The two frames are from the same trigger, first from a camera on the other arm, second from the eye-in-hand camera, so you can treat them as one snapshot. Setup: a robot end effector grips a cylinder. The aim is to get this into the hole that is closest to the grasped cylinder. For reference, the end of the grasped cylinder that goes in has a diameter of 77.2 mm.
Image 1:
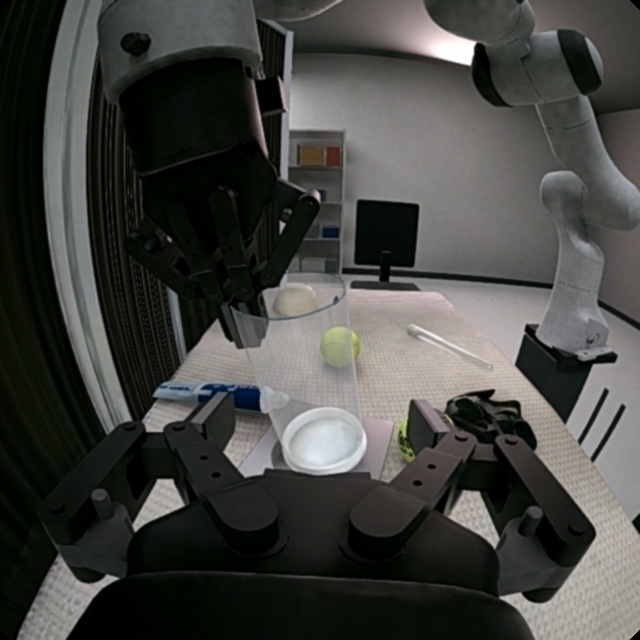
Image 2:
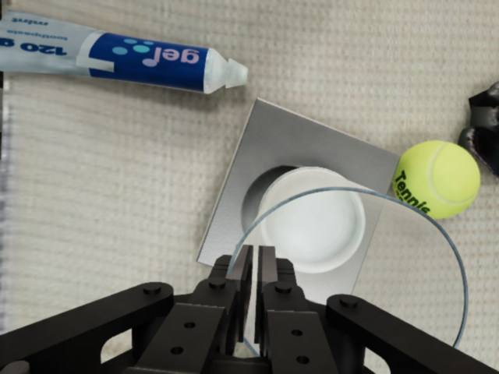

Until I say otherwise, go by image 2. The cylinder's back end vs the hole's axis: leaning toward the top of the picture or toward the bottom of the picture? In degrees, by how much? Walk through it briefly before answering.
Leading end at (310, 219)
50 mm back along its center line: (318, 235)
If it were straight, that would be at (333, 227)
The difference has a component of 8.3 px toward the bottom of the picture
At about 1.66 px/mm, that's 8.3 / 1.66 = 5.0 mm
Its back end leans asin(5.0 / 50) = 6° that way, so its leading end points toward the top of the picture
So: down, 6°
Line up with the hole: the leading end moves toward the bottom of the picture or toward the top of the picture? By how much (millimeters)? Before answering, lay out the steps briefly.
Leading end at (310, 219), hole at (291, 215)
Gap along the axis ≈ 16.0 mm
Pushed straight in, it lands at (304, 217)
Its miss has a component of 1.8 px toward the bottom of the picture
Scale that way ≈ 1.29 px/mm
Offset = 1.8 / 1.29 = 1.4 mm
So: up, 1.4 mm
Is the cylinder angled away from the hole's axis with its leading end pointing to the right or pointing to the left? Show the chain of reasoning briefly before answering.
Leading end at (310, 219)
50 mm back along its center line: (318, 235)
If it were straight, that would be at (333, 227)
The difference has a component of 14.0 px to the left
At about 1.62 px/mm, that's 14.0 / 1.62 = 8.6 mm
Its back end leans asin(8.6 / 50) = 10° that way, so its leading end points to the right
So: right
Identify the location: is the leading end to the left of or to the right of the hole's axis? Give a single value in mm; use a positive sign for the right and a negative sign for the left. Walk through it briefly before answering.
Leading end at (310, 219), hole at (291, 215)
Gap along the axis ≈ 16.0 mm
Pushed straight in, it lands at (304, 217)
Its miss has a component of 13.3 px to the right
Scale that way ≈ 1.26 px/mm
Offset = 13.3 / 1.26 = 10.6 mm
So: 10.6
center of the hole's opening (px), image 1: (312, 454)
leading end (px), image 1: (324, 444)
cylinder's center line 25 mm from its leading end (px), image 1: (320, 427)
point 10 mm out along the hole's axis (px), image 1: (312, 447)
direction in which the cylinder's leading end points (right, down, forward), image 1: [0.15, 0.87, 0.47]
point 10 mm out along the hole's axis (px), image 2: (294, 216)
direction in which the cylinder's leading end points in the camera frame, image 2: [0.07, -0.11, 0.99]
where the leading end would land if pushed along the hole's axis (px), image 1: (323, 456)
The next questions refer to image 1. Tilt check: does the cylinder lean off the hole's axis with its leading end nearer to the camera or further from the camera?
further
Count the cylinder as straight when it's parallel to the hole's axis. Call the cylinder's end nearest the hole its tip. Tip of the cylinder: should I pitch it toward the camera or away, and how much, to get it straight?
Toward, 6°
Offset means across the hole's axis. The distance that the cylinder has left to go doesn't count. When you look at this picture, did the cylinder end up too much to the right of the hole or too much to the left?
right
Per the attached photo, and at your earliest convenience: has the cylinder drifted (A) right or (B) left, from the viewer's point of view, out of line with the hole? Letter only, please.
A
